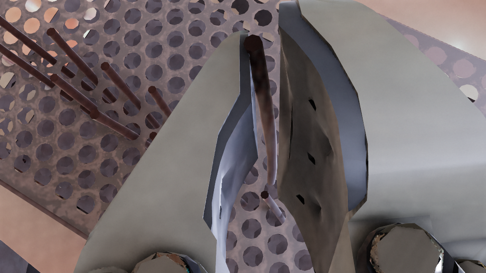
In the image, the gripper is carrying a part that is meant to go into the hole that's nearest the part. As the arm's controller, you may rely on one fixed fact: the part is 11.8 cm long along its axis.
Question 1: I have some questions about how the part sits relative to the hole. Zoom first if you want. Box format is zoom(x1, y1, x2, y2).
zoom(220, 130, 320, 230)
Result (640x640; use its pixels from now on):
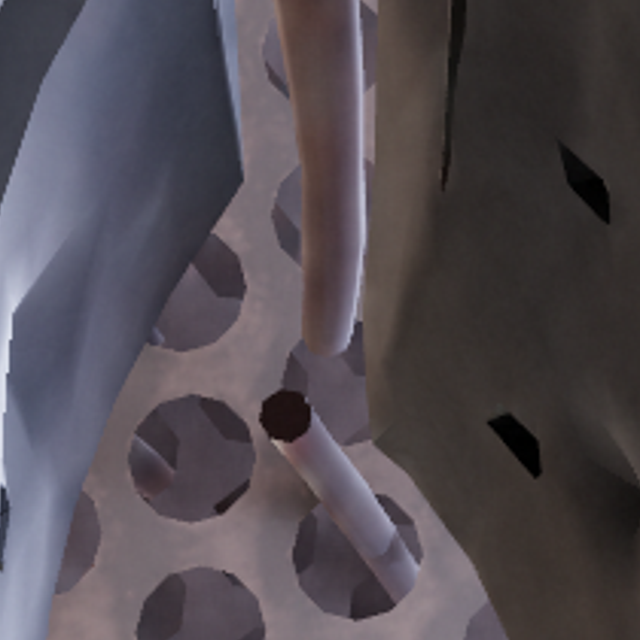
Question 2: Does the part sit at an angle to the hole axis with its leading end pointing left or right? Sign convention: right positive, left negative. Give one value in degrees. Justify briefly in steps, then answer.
Leading end at (327, 333)
50 mm back along its center line: (298, 114)
If it were straight, that would be at (222, 133)
The difference has a component of 76.1 px right
At about 22.74 px/mm, that's 76.1 / 22.74 = 3.3 mm
Its upper end leans asin(3.3 / 50) = 4° that way, so its leading end points left
Final answer: -4
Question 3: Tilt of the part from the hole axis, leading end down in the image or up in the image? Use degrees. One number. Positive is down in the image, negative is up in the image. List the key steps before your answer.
Leading end at (327, 333)
50 mm back along its center line: (298, 114)
If it were straight, that would be at (222, 133)
The difference has a component of 17.6 px up in the image
At about 22.11 px/mm, that's 17.6 / 22.11 = 0.8 mm
Its upper end leans asin(0.8 / 50) = 1° that way, so its leading end points down in the image
Final answer: 1
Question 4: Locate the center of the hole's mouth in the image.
(346, 381)
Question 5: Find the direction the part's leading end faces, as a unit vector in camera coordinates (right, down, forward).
[0.07, 0.27, 0.96]
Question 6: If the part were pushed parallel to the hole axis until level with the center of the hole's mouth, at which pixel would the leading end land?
(355, 386)
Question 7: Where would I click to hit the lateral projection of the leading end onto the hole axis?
(317, 328)
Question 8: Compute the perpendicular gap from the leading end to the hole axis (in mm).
0.7
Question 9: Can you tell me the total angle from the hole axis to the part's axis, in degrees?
4
